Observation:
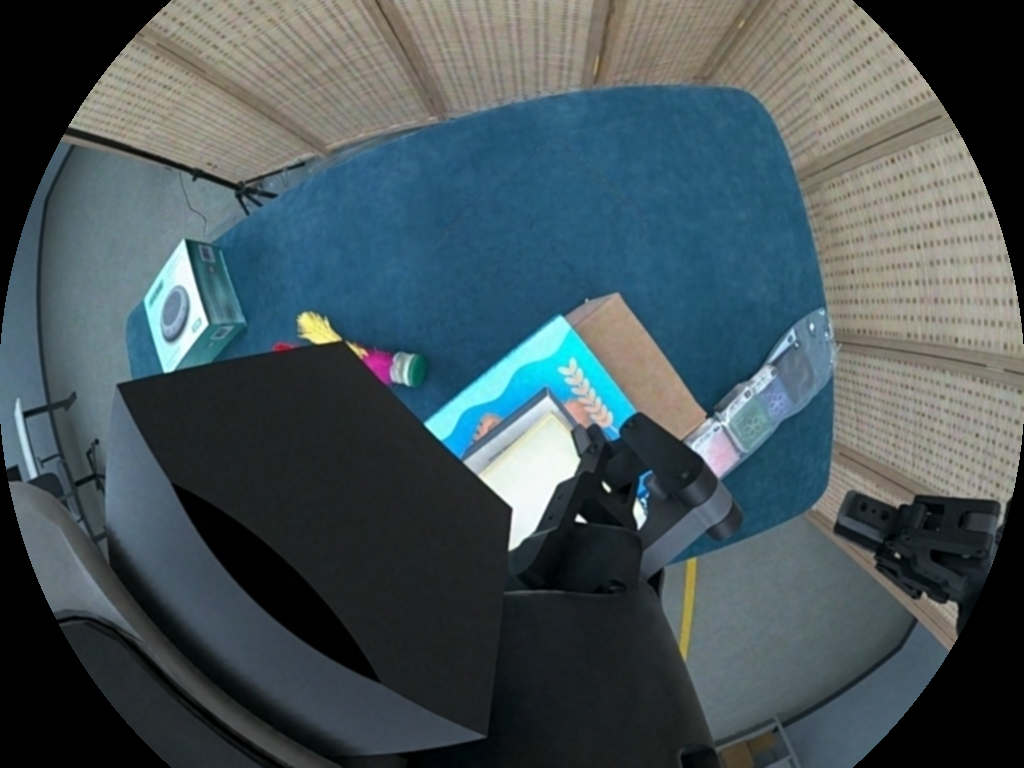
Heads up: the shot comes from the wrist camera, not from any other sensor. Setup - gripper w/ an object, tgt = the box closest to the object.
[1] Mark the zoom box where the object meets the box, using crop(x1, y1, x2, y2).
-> crop(300, 330, 660, 690)
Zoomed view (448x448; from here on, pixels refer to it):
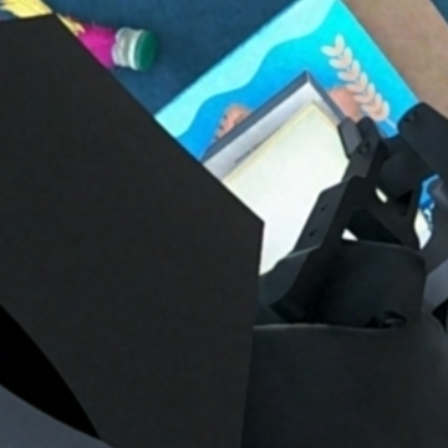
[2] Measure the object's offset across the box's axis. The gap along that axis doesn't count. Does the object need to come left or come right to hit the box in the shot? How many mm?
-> Right, 6 mm
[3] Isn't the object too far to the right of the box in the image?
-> No
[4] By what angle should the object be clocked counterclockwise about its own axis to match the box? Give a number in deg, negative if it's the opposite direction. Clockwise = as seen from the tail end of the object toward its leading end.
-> -5
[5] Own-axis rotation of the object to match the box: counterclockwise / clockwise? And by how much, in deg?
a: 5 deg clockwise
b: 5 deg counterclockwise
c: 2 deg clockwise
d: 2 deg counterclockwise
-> a
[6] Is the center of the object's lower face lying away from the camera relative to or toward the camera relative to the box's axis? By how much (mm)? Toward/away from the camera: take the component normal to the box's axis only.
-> 6 mm toward
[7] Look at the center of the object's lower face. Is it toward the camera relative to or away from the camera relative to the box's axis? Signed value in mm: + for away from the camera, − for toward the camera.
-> -6
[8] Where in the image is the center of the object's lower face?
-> (311, 206)
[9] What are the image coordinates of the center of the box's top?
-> (325, 214)
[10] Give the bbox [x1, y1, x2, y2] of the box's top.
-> [192, 79, 443, 315]
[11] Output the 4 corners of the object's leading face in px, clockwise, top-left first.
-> (199, 199), (312, 97), (419, 207), (309, 292)
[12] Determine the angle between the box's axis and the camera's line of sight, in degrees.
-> 29
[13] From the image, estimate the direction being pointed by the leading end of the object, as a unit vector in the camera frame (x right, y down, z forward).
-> [0.05, -0.18, 0.98]
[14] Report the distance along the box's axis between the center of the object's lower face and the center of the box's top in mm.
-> 2 mm
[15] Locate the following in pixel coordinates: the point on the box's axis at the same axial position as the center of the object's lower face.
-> (325, 216)
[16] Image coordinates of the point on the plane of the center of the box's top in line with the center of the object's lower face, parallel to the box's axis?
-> (311, 204)
